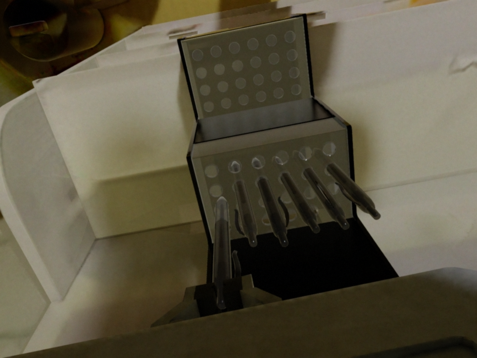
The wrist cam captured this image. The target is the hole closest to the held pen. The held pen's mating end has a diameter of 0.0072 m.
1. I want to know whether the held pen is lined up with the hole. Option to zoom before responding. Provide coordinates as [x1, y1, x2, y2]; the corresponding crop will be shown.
[170, 150, 270, 250]
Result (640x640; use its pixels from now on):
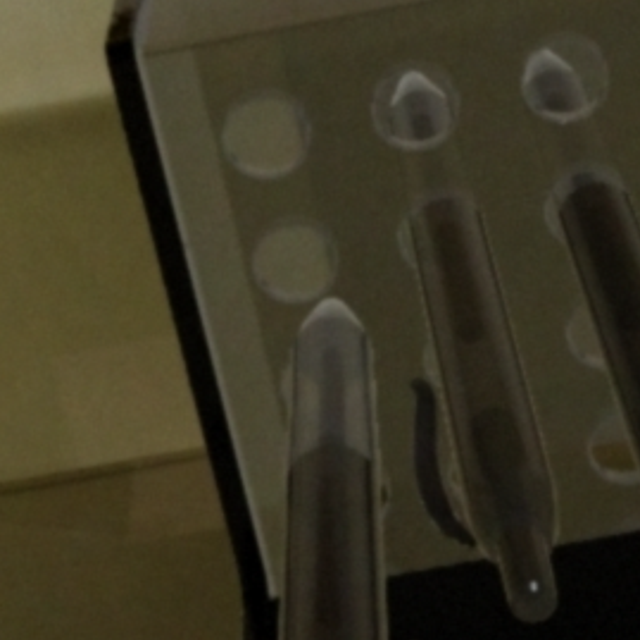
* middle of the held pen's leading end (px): (331, 308)
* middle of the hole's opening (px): (295, 264)
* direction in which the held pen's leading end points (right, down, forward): [-0.04, -0.31, 0.95]
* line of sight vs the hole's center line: 27°

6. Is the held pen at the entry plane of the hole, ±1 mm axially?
no
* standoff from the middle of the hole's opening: 13.5 mm
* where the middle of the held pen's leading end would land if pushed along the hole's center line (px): (331, 262)

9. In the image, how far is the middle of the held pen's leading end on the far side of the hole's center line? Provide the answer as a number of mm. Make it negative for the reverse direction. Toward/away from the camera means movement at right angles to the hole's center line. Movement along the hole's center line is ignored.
-0.3

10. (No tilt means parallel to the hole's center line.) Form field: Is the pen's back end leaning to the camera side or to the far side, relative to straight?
The back end leans 7° to the camera side.

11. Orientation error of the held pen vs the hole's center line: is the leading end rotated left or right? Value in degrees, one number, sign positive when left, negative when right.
0
